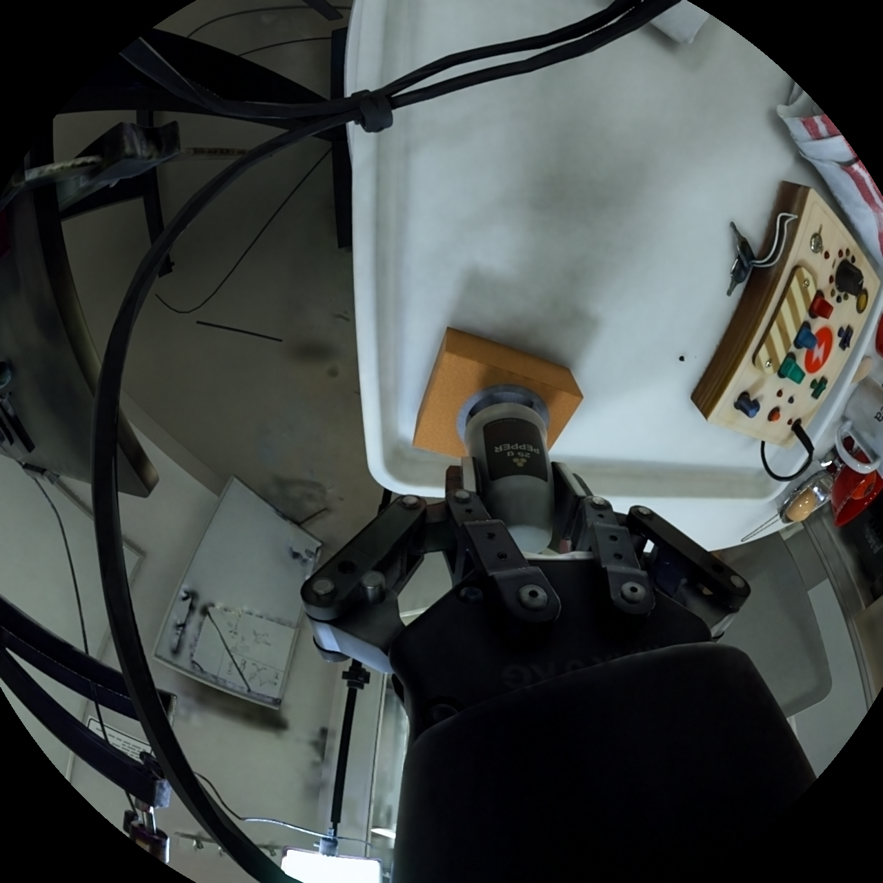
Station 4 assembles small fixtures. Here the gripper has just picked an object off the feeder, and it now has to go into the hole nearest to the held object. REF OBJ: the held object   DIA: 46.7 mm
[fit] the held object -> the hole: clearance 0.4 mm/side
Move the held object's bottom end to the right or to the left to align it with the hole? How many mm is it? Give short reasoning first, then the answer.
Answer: Leading end at x=505, y=436, hole at x=503, y=424
Gap along the axis ≈ 19.9 mm
Pushed straight in, it lands at x=502, y=415
Its miss has a component of 0.2 px to the left
Scale that way ≈ 1.63 px/mm
Offset = 0.2 / 1.63 = 0.1 mm
=> 0.1 mm right

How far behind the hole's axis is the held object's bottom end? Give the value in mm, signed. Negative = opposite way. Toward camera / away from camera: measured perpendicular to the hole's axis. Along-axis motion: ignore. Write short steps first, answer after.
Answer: Leading end at x=505, y=436, hole at x=503, y=424
Gap along the axis ≈ 19.9 mm
Pushed straight in, it lands at x=502, y=415
Its miss has a component of 9.2 px toward the viewer
Scale that way ≈ 1.3 px/mm
Offset = 9.2 / 1.3 = 7.1 mm
=> -7.1

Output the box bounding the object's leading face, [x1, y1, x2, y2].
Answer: [464, 402, 545, 466]

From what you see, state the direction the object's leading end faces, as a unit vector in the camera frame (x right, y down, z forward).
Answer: [0.05, -0.65, 0.76]

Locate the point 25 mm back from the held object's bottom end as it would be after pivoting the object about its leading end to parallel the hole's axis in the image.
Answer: x=509, y=468

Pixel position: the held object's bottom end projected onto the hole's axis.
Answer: x=506, y=445
